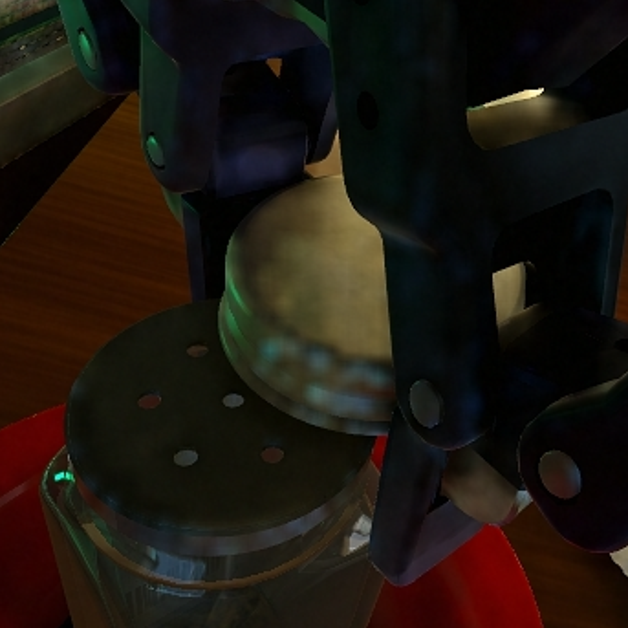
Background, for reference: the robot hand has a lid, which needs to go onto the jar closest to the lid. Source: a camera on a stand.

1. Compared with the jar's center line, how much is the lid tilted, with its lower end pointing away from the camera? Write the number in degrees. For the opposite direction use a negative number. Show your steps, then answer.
If it were straight, the lid would be seen about 50° from end-on
It's seen about 50° from end-on
Its back end leans 50 - 50 = 0°
Answer: 0
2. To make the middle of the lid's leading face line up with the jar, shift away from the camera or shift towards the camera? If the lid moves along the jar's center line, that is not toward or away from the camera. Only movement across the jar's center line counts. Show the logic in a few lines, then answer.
Lower end at (372, 319), jar at (234, 397)
Gap along the axis ≈ 1.3 mm
Pushed straight on, it lands at (371, 326)
Its miss has a component of 85.5 px away from the camera
Scale that way ≈ 4.81 px/mm
Offset = 85.5 / 4.81 = 17.8 mm
Answer: Towards
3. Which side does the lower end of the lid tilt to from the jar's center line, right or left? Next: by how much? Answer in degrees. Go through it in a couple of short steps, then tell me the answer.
Lower end at (372, 319)
10 mm back along its center line: (380, 267)
If it were straight, that would be at (381, 267)
The difference has a component of 1.3 px left
At about 6.96 px/mm, that's 1.3 / 6.96 = 0.2 mm
Its back end leans asin(0.2 / 10) = 1° that way, so its lower end points right
Answer: 1° right
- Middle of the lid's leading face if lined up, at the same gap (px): (234, 391)
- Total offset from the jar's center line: 25.5 mm
